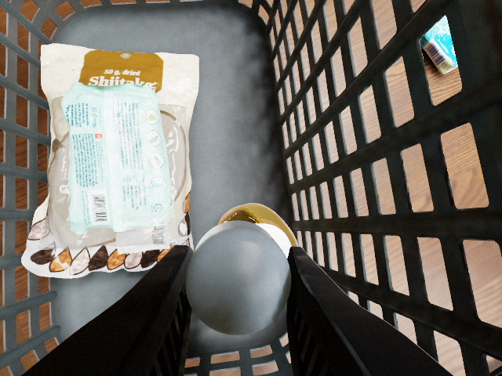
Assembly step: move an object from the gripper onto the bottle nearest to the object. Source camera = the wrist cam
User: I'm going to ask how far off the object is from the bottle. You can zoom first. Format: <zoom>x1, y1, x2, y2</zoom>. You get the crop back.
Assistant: <zoom>150, 150, 340, 340</zoom>
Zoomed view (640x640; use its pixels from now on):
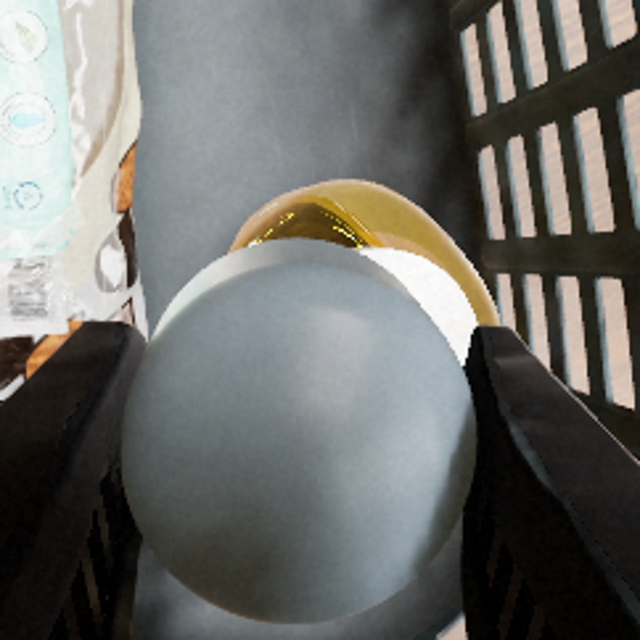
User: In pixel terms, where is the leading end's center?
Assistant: [294, 387]
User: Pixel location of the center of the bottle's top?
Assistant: [382, 349]
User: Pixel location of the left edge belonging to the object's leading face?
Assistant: [143, 389]
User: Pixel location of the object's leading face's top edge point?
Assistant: [296, 237]
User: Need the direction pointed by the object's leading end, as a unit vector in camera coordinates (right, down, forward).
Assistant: [-0.08, 0.02, 1.00]
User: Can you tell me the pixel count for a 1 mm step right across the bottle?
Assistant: 7.2
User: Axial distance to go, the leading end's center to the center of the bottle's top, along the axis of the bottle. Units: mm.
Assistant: Hard to tell when looking along the axis: roughly 13 to 27 mm. A look from the side would settle it.
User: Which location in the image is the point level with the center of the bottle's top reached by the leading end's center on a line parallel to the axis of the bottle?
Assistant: [293, 363]
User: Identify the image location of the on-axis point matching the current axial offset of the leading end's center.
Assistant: [403, 369]
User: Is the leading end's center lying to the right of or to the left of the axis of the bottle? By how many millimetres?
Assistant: 12.4 mm left
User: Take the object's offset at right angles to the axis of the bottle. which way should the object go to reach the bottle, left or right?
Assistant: right
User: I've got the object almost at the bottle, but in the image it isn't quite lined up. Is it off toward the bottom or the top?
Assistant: bottom
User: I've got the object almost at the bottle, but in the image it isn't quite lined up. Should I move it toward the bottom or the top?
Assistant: top
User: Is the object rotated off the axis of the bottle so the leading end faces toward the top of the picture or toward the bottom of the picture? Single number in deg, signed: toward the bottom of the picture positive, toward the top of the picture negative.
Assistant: -6.3
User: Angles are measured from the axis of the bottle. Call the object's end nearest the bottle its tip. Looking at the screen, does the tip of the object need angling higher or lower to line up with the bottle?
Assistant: Lower
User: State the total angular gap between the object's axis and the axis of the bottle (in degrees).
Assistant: 6.4
